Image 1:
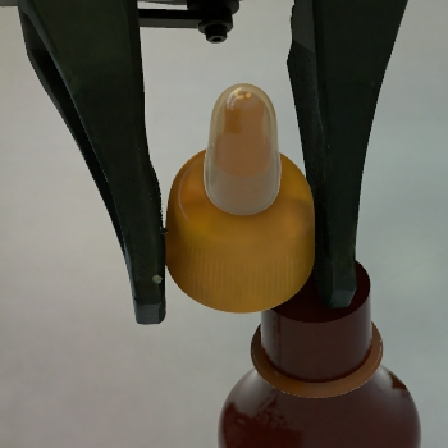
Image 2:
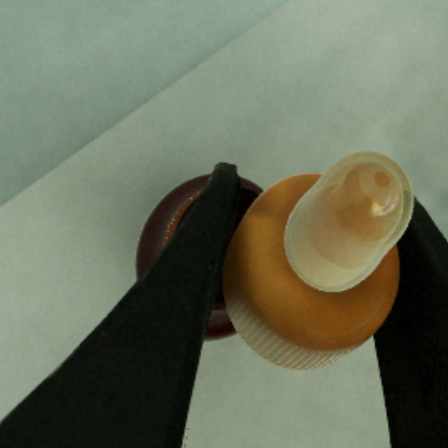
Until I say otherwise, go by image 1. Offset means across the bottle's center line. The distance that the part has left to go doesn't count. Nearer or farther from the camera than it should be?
farther
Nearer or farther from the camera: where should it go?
nearer
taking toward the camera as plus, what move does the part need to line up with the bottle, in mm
+3.0 mm
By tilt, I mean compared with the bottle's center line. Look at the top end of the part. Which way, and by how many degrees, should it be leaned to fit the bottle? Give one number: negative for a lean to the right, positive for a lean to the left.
+4°
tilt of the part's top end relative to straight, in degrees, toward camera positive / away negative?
+14°
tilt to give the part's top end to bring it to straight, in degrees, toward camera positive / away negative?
-14°
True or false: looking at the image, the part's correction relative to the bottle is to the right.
True
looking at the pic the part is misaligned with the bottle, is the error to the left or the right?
to the left
